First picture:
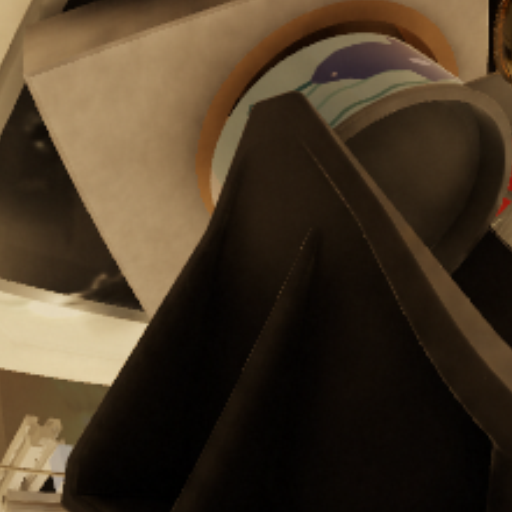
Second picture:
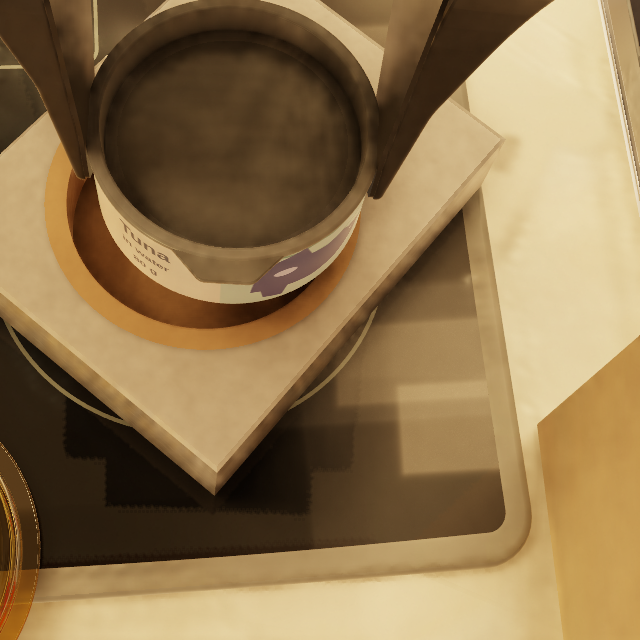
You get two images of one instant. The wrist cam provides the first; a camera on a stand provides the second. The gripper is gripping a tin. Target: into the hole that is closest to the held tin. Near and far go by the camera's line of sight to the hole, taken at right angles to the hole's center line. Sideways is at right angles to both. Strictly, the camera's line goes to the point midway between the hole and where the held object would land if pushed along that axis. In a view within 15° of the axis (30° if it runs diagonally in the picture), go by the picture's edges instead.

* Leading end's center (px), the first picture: (336, 155)

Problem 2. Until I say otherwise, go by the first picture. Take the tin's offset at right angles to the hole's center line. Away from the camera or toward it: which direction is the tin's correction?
Away from the camera.

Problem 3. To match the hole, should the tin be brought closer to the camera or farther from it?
Farther
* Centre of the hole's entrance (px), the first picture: (341, 140)
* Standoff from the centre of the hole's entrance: 8.4 mm
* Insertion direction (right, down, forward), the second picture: [-0.11, 0.34, 0.93]
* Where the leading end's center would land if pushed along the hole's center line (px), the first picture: (321, 137)
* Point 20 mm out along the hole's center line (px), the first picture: (380, 184)
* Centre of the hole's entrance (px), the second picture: (205, 200)
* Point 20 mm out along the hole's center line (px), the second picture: (206, 163)
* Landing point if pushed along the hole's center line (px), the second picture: (230, 194)
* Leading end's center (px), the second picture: (231, 179)
